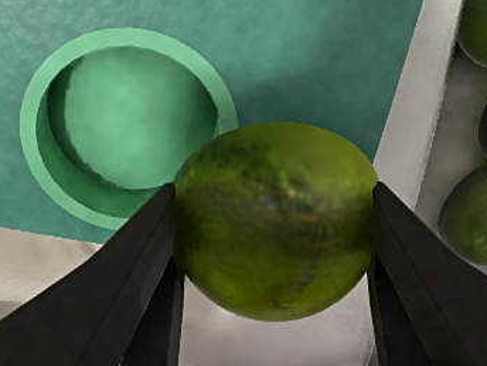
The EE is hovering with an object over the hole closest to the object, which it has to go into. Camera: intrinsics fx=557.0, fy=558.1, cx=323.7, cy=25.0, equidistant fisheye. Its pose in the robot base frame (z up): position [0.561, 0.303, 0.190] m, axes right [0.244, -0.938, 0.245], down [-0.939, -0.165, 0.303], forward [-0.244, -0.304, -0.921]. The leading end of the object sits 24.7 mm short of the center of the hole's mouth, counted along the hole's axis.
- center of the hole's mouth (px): (127, 139)
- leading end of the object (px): (275, 212)
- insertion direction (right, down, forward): [-0.24, -0.30, 0.92]
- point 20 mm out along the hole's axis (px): (121, 186)
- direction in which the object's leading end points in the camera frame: [-0.12, -0.40, 0.91]
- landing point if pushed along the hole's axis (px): (258, 153)
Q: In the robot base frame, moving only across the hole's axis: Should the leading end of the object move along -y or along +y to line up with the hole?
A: +y
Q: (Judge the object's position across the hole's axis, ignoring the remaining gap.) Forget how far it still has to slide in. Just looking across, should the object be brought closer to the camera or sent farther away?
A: closer
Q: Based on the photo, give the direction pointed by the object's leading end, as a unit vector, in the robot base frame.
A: [0.13, -0.10, -0.99]
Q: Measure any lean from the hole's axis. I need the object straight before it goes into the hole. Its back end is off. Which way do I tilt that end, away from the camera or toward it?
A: Toward the camera.
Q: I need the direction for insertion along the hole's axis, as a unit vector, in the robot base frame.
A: [0.00, 0.00, -1.00]
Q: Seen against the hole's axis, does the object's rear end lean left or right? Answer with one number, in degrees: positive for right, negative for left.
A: -7
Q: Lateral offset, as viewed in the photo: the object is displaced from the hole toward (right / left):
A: Right
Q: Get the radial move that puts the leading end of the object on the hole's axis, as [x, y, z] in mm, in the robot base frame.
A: [-1.0, 31.9, 0.0]
